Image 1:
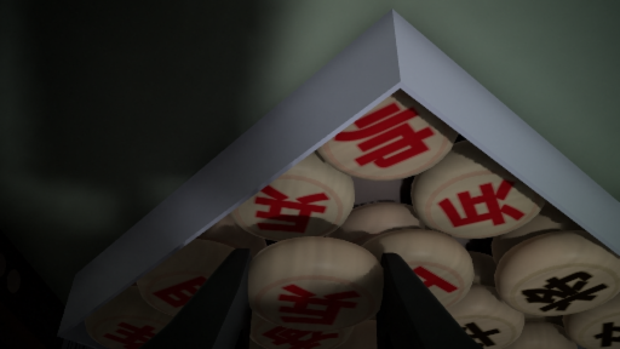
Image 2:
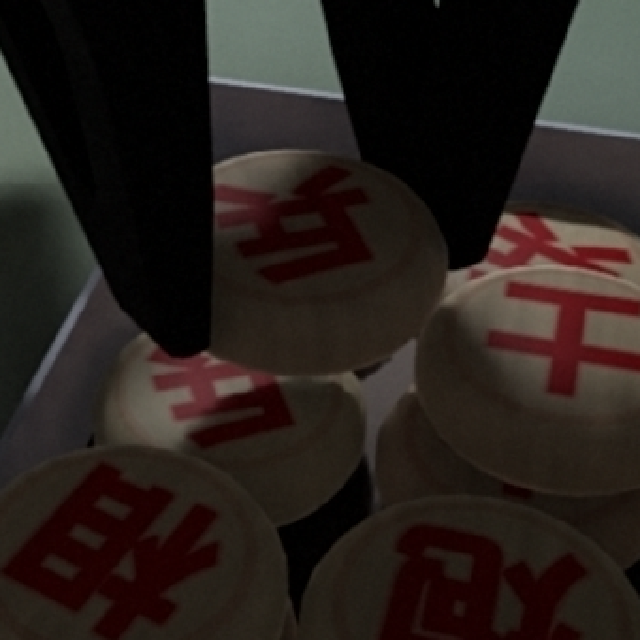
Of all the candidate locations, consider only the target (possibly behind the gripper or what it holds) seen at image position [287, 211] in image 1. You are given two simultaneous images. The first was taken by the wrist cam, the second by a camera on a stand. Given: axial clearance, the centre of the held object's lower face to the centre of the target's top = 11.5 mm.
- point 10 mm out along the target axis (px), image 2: (227,305)
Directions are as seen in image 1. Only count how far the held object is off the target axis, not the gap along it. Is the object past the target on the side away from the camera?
Yes
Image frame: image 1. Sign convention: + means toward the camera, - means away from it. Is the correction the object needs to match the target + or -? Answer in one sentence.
The correction is +.
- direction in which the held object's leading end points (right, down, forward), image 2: [0.04, 0.79, 0.61]
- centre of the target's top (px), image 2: (228,385)
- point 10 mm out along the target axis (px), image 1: (285,253)
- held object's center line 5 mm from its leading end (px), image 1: (315,291)
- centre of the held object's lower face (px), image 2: (295,291)
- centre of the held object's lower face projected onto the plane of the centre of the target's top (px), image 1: (316,219)
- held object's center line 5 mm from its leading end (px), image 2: (296,249)
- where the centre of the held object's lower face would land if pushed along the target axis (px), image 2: (292,384)
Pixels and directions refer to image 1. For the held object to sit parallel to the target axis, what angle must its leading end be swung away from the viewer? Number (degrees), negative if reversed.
1.2
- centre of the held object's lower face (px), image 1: (315,267)
